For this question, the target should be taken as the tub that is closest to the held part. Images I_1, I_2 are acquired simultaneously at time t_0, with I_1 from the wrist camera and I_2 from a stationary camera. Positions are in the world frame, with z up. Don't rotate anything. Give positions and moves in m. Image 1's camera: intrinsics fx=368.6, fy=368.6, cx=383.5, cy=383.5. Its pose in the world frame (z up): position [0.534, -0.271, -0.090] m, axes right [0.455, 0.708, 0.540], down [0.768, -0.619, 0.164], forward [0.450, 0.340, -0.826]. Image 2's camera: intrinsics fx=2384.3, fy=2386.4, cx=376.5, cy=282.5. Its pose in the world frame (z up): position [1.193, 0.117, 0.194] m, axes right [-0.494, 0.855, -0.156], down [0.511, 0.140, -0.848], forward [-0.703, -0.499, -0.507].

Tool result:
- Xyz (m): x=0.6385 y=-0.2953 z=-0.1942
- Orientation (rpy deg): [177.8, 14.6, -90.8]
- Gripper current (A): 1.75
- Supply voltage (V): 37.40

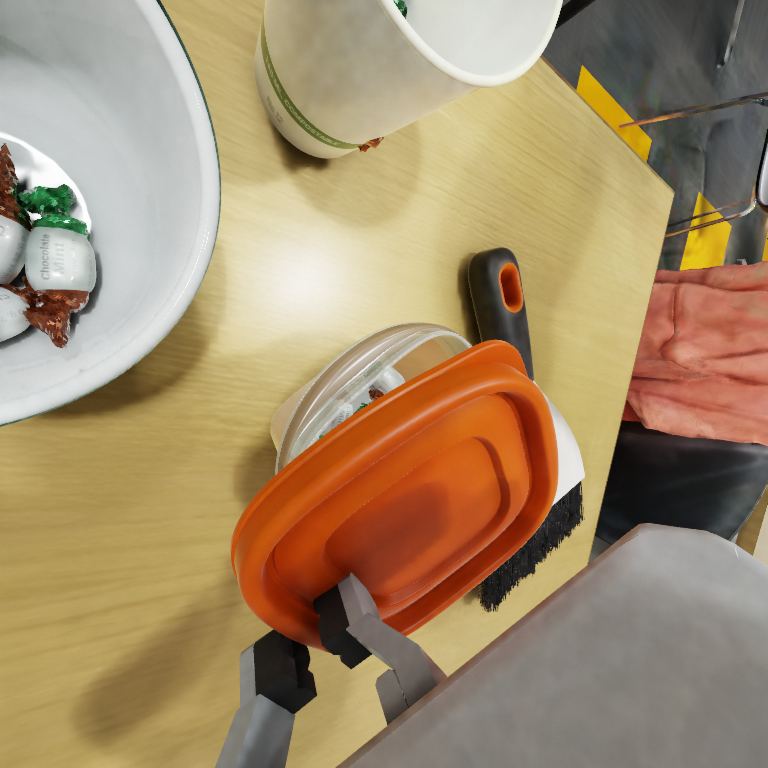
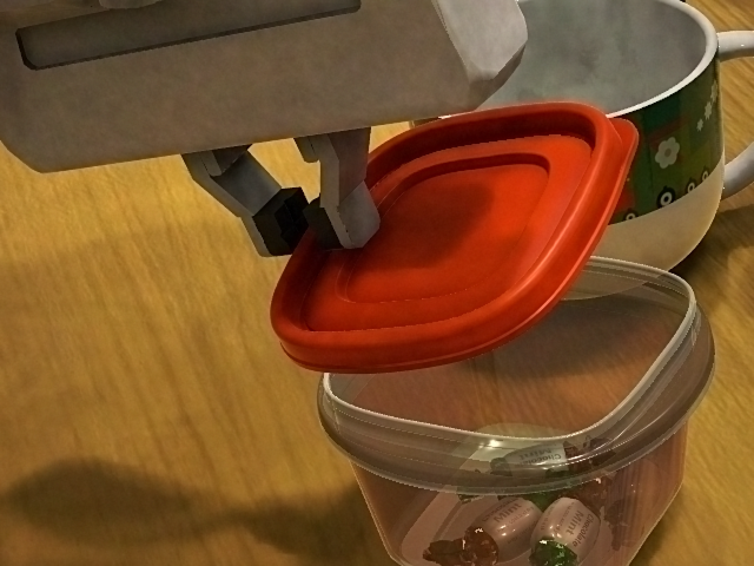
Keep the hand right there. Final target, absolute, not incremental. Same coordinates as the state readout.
x=0.6385 y=-0.2953 z=-0.1942
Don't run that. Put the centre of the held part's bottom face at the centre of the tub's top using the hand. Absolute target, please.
x=0.6509 y=-0.2747 z=-0.2190
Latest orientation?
[177.8, 14.6, -90.8]
